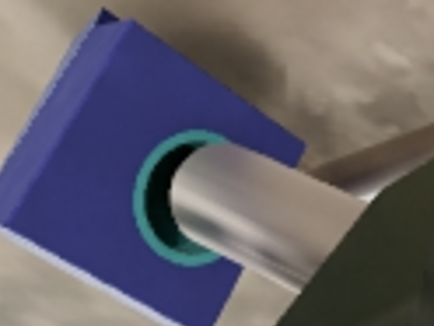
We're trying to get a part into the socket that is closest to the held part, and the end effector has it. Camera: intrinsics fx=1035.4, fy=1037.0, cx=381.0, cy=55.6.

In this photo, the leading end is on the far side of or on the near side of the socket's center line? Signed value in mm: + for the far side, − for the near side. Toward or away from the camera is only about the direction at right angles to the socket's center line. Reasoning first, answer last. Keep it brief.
Leading end at (219, 193), socket at (196, 197)
Gap along the axis ≈ 2.7 mm
Pushed straight in, it lands at (213, 192)
Its miss has a component of 15.7 px to the far side
Scale that way ≈ 4.5 px/mm
Offset = 15.7 / 4.5 = 3.5 mm
=> 3.5

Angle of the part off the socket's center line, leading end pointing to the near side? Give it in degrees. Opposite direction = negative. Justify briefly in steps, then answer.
Leading end at (219, 193)
30 mm back along its center line: (285, 224)
If it were straight, that would be at (300, 201)
The difference has a component of 11.0 px to the near side
At about 4.85 px/mm, that's 11.0 / 4.85 = 2.3 mm
Its back end leans asin(2.3 / 30) = 4° that way, so its leading end points to the far side
=> -4

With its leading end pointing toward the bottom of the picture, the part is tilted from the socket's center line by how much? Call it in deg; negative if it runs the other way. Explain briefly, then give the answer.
Leading end at (219, 193)
30 mm back along its center line: (285, 224)
If it were straight, that would be at (300, 201)
The difference has a component of 24.8 px toward the bottom of the picture
At about 5.79 px/mm, that's 24.8 / 5.79 = 4.3 mm
Its back end leans asin(4.3 / 30) = 8° that way, so its leading end points toward the top of the picture
=> -8

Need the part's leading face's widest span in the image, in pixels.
106

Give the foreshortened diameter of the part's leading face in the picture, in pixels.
94

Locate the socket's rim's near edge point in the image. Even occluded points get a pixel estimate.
(144, 192)

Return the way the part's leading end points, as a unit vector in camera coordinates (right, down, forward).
[-0.51, -0.07, 0.85]
